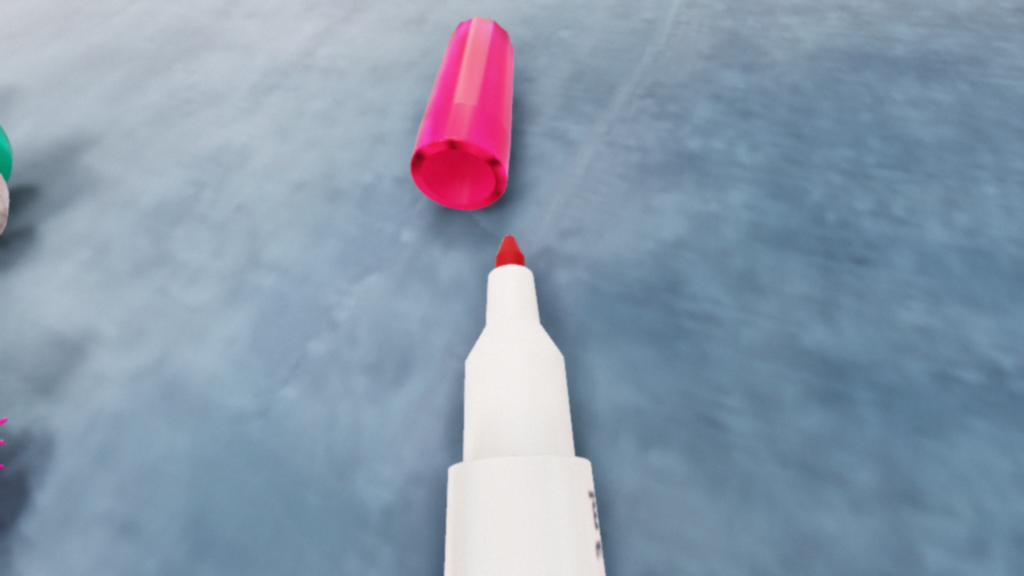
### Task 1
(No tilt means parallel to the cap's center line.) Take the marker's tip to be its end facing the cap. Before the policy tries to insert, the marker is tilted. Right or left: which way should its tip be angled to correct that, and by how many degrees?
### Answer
Right, 6 degrees

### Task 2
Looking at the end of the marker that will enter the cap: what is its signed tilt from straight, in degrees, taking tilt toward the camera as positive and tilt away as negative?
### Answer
-2°

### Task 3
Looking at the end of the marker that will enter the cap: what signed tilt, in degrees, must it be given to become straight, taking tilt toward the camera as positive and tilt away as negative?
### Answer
2°

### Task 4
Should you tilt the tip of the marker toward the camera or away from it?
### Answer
toward

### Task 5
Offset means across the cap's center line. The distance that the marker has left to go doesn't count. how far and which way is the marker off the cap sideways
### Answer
9.3 mm right

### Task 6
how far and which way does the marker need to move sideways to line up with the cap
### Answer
9.3 mm left

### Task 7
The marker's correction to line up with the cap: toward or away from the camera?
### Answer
Away

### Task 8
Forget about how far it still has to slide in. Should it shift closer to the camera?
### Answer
No
